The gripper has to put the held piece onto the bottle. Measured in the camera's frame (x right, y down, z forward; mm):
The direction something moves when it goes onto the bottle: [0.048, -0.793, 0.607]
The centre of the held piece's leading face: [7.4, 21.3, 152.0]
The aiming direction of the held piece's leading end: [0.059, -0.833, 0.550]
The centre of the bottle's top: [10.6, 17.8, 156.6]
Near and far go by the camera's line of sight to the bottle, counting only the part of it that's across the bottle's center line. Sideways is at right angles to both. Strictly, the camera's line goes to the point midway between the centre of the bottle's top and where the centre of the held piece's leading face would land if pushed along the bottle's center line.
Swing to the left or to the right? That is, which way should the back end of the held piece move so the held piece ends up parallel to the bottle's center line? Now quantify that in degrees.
1 deg right
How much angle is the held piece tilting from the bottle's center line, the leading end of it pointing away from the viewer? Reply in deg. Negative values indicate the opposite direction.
-4
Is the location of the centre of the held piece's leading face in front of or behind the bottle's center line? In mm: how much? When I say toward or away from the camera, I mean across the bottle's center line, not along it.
1.6 mm in front
